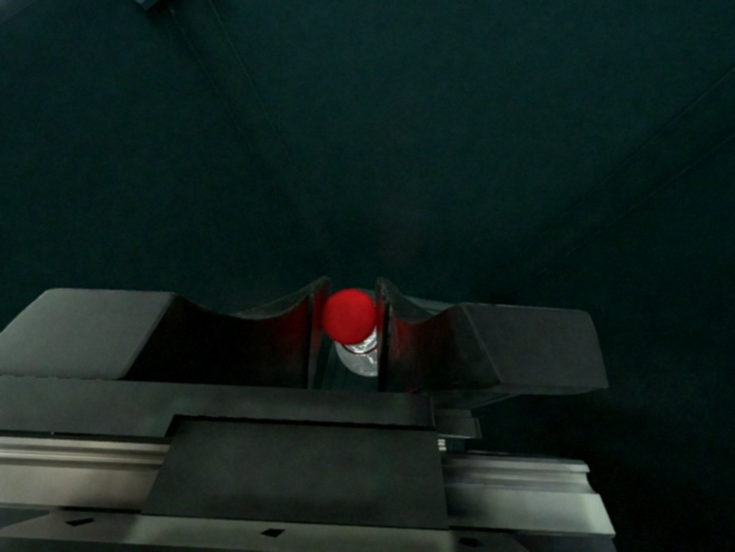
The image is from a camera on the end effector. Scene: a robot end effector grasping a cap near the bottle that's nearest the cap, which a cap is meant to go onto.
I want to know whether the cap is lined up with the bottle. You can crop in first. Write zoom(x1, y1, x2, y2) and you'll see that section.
zoom(310, 260, 410, 360)
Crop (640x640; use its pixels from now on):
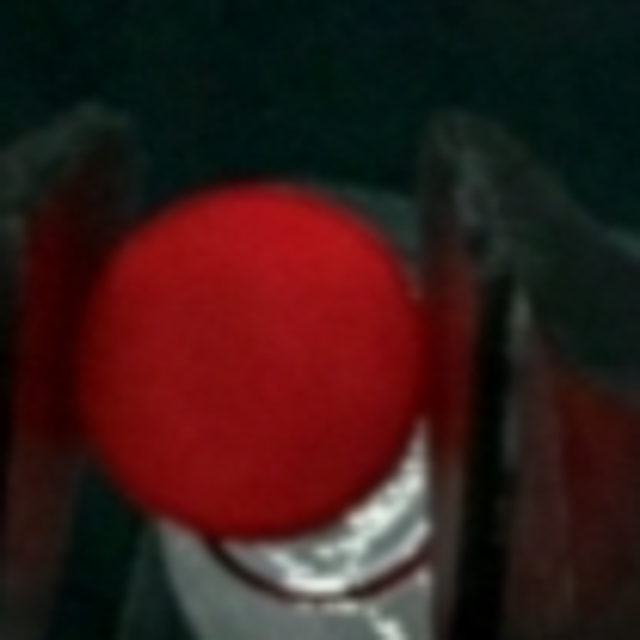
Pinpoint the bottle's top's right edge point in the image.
(432, 428)
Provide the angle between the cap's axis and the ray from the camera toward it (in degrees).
8°
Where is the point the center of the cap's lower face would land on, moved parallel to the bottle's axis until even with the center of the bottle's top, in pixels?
(269, 381)
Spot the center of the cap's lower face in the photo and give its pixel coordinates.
(263, 375)
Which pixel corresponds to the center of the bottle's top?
(303, 431)
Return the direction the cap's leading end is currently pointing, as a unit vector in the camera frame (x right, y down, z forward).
[0.01, 0.31, 0.95]
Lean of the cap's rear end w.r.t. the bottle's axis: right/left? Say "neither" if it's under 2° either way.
right
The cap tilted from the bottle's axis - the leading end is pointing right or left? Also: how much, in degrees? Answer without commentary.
left, 6°
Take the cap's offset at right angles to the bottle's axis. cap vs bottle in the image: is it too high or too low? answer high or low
high
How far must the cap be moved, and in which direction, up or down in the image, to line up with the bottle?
4.9 mm down
